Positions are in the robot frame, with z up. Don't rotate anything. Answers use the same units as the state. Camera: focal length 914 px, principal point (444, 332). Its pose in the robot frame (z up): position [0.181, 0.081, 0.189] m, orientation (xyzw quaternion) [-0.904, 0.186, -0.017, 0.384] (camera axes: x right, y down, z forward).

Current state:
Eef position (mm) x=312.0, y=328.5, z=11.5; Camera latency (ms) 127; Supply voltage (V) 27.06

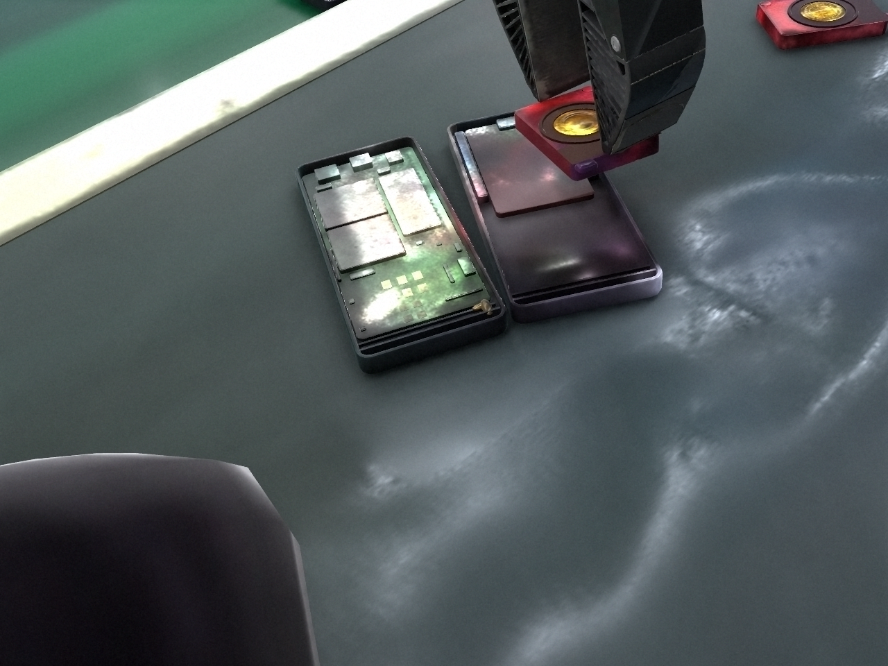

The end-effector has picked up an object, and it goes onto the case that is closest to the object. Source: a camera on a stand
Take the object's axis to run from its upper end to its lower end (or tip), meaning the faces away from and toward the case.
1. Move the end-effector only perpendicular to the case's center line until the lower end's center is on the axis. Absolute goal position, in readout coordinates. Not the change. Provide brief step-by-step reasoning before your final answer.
Now at x=312.0, y=328.5, z=11.5
Move by x=-16.9, y=-0.3, z=0.0
x: 312.0 - 16.9 = 295.1
y: 328.5 - 0.3 = 328.2
z: 11.5 + 0.0 = 11.5
Answer: x=295.1, y=328.2, z=11.5
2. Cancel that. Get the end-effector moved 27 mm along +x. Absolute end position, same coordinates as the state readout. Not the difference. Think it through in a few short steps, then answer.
Now at x=312.0, y=328.5, z=11.5
Move by x=27.0, y=0.0, z=0.0
x: 312.0 + 27.0 = 339.0
y: 328.5 + 0.0 = 328.5
z: 11.5 + 0.0 = 11.5
Answer: x=339.0, y=328.5, z=11.5
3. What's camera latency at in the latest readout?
127 ms
